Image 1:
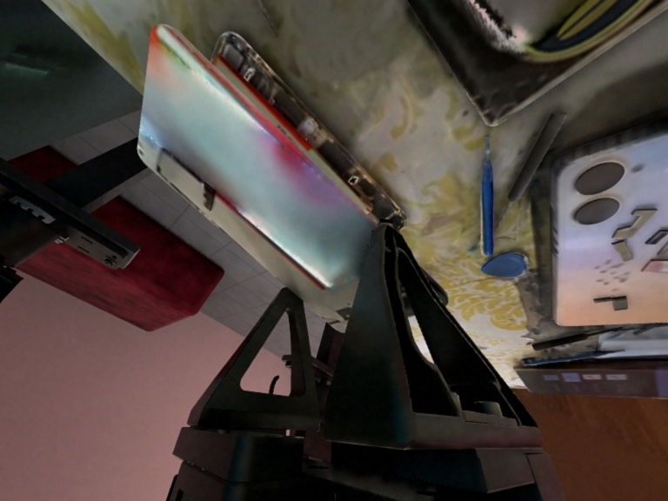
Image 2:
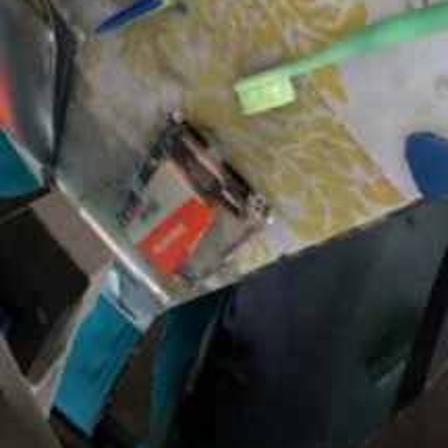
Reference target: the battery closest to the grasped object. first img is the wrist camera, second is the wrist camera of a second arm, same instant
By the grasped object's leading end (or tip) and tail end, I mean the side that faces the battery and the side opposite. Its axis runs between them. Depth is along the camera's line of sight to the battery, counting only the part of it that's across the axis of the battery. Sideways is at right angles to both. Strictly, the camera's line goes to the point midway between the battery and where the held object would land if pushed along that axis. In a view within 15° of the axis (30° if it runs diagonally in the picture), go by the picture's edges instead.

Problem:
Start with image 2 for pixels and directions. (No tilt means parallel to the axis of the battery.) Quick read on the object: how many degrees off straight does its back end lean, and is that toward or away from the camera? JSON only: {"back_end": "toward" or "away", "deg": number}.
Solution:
{"back_end": "away", "deg": 9.3}

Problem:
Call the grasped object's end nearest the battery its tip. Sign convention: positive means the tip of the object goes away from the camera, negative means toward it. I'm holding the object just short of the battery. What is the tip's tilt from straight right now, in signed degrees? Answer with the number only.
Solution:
-9.3

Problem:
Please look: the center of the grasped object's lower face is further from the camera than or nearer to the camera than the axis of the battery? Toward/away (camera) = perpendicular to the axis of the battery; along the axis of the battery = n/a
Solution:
Nearer

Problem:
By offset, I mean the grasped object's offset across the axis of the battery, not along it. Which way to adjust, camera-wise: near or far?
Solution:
Far.
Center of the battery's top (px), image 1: (284, 167)
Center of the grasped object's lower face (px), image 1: (290, 222)
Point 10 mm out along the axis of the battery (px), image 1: (278, 174)
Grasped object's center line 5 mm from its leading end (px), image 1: (285, 228)
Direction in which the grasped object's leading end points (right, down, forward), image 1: [0.33, -0.59, 0.73]
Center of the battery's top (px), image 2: (166, 229)
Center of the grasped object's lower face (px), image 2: (103, 265)
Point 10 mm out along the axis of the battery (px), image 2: (157, 240)
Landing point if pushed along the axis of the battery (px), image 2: (154, 200)
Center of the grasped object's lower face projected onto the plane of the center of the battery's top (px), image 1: (318, 173)

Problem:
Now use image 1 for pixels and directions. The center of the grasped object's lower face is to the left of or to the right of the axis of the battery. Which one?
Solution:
Right

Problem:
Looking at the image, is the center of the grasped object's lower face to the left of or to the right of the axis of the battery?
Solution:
Right
